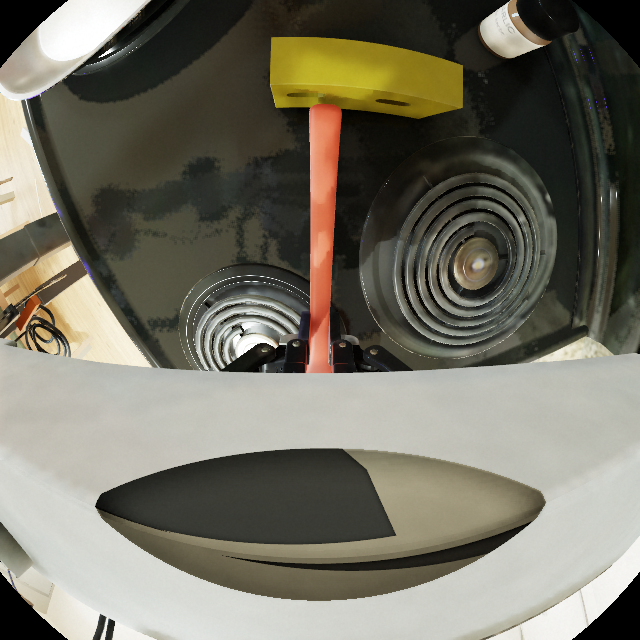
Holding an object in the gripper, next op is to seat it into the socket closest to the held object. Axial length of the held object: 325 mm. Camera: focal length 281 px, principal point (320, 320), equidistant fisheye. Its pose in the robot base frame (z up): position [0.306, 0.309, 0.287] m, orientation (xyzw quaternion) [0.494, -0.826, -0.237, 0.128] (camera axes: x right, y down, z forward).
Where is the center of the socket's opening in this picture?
(306, 94)
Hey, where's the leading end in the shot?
(325, 104)
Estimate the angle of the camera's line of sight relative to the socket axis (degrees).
75°
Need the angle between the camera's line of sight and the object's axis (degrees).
74°
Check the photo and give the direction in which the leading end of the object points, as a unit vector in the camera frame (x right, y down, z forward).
[0.03, -0.88, -0.47]
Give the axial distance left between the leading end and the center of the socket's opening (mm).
6 mm
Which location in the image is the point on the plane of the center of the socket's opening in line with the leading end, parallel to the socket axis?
(325, 96)
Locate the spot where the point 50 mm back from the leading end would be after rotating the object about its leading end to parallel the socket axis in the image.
(324, 179)
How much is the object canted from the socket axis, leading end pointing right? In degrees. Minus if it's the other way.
+1
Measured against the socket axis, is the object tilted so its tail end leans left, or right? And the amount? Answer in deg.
Left, 1°
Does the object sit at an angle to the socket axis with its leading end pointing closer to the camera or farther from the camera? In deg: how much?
Farther, 3°
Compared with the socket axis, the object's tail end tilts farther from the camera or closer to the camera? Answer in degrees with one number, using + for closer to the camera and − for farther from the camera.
+3
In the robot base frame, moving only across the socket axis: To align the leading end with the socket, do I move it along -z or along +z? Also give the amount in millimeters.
Unclear from this view: somewhere between 2 mm -z and 9 mm +z. A closer look or another angle would help.
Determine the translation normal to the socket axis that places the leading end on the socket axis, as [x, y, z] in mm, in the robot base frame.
[5.8, 10.3, 4.7]
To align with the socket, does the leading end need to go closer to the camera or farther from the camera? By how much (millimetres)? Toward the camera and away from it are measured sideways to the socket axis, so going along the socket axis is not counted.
Can't tell exactly from this view: somewhere between 12 mm closer and 1 mm closer. I'd look again from closer, or from another side.
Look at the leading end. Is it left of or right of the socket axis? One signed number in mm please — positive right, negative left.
+12
